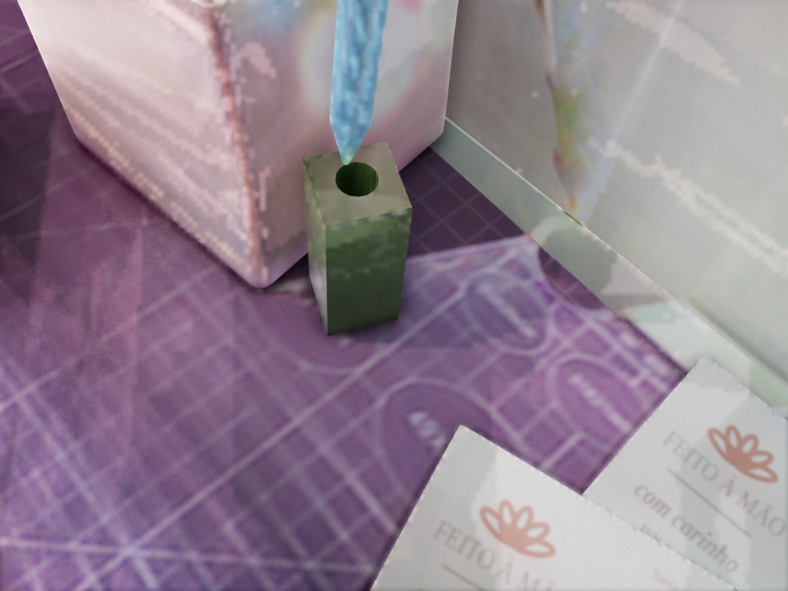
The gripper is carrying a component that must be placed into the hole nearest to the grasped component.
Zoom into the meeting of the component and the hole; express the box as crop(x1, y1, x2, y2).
crop(250, 70, 430, 250)
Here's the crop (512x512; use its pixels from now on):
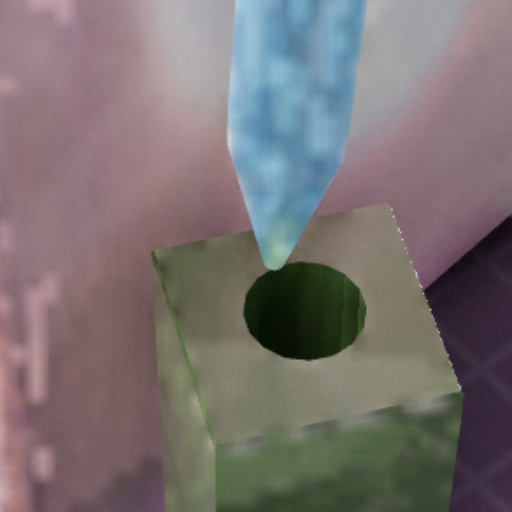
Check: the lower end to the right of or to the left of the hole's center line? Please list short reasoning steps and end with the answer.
Lower end at (273, 261), hole at (304, 310)
Gap along the axis ≈ 5.1 mm
Pushed straight in, it lands at (273, 302)
Its miss has a component of 31.8 px to the left
Scale that way ≈ 12.73 px/mm
Offset = 31.8 / 12.73 = 2.5 mm
Final answer: Left
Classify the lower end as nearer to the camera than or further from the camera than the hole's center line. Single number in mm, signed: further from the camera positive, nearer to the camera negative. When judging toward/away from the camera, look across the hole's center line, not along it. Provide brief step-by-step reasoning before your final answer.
Lower end at (273, 261), hole at (304, 310)
Gap along the axis ≈ 5.1 mm
Pushed straight in, it lands at (273, 302)
Its miss has a component of 7.2 px further from the camera
Scale that way ≈ 10.16 px/mm
Offset = 7.2 / 10.16 = 0.7 mm
Final answer: +0.7
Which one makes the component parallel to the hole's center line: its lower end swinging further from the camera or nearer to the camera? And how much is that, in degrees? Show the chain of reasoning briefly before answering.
If it were straight, the component would be seen about 39° from end-on
It's seen about 37° from end-on
Its rear end leans 39 - 37 = 2° nearer to the camera, so its lower end points further from the camera
Final answer: Nearer, 2°
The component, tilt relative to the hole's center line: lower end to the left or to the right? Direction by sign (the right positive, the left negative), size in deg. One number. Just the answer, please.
-3
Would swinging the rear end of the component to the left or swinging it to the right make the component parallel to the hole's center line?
Left
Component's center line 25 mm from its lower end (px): (297, 39)
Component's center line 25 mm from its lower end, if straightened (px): (277, 28)
